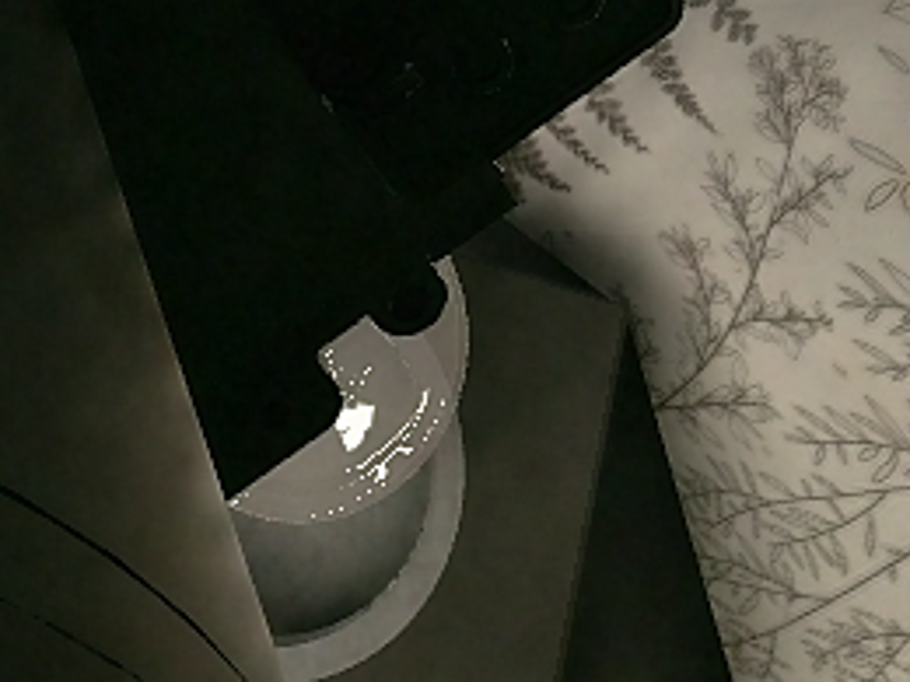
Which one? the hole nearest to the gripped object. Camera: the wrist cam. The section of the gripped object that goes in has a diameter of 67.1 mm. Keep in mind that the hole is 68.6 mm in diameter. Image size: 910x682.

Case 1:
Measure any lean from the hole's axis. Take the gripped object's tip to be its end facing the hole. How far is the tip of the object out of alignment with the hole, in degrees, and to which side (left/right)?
13.6 degrees, right
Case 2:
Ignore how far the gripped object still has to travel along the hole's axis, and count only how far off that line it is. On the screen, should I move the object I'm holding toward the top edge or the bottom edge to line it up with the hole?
bottom
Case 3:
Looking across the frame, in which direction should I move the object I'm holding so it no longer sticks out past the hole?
To the left.
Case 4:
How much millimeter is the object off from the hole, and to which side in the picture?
10.6 mm to the right
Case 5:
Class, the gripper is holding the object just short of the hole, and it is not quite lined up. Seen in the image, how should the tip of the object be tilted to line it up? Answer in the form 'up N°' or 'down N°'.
up 9.3°
